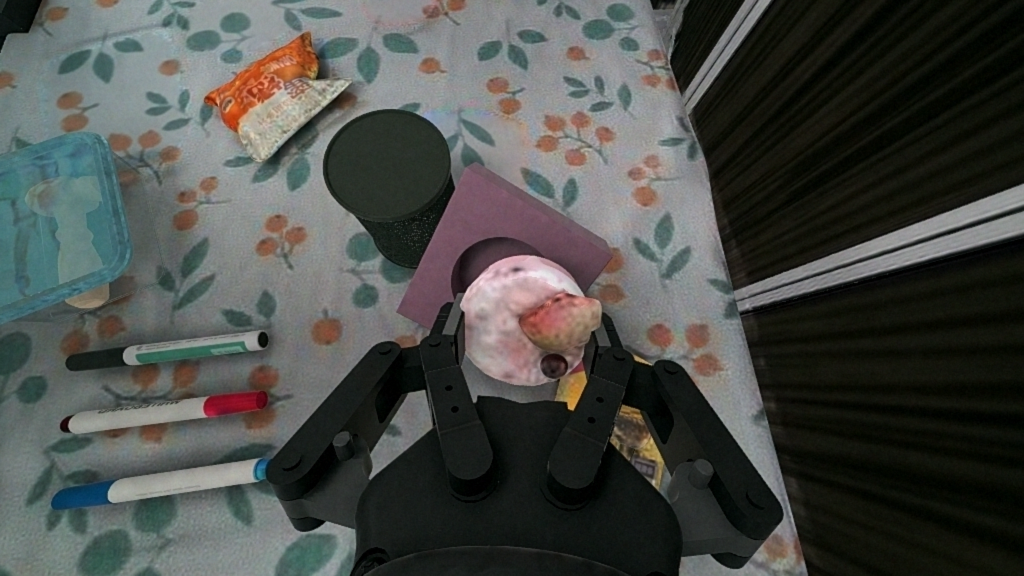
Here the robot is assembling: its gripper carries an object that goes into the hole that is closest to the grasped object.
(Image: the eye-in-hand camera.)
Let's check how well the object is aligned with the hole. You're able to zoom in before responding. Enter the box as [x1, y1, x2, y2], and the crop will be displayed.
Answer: [350, 140, 630, 420]
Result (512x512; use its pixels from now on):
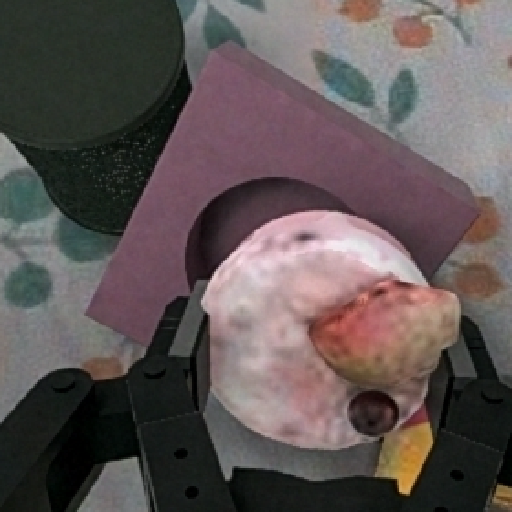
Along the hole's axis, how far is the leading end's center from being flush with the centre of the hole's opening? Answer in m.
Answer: 0.0348 m
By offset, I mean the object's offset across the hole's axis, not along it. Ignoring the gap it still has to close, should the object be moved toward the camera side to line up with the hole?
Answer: No
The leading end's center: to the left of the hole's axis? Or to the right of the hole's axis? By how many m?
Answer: Right, 0.0158 m
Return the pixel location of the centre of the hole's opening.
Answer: [279, 270]
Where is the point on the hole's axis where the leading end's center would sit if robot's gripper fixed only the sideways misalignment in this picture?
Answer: [266, 319]
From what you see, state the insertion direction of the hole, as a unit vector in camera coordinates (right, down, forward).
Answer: [0.09, -0.44, 0.90]
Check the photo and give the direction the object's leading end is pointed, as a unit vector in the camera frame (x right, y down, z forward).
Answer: [0.09, -0.46, 0.88]
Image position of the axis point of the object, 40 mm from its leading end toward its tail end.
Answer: [312, 386]
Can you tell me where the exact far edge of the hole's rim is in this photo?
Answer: [265, 349]
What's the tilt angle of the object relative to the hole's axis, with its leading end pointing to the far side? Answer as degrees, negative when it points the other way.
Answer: -1
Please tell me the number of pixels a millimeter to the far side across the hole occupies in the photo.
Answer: 2.5
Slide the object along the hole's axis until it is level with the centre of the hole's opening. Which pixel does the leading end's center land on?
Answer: [327, 256]
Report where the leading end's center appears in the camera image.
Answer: [322, 304]
